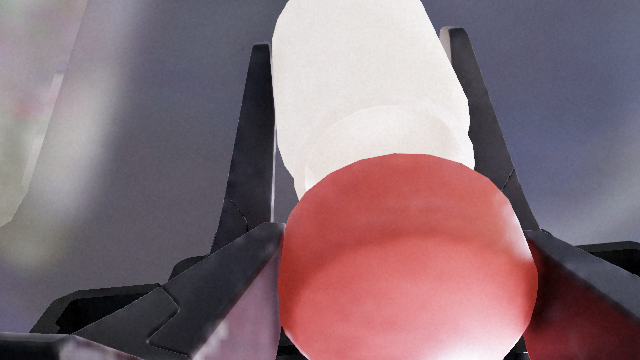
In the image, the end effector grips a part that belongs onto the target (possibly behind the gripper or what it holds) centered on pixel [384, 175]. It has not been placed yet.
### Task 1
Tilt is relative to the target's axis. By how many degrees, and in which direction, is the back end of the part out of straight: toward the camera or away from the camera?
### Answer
4°, toward the camera
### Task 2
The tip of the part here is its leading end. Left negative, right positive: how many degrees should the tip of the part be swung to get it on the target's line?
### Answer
-5°
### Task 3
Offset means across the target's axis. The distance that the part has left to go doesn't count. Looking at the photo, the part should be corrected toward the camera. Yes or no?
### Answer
Yes
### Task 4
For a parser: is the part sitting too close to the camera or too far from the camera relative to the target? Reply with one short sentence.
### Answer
It is too far from the camera.
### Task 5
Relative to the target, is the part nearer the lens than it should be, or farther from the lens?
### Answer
Farther
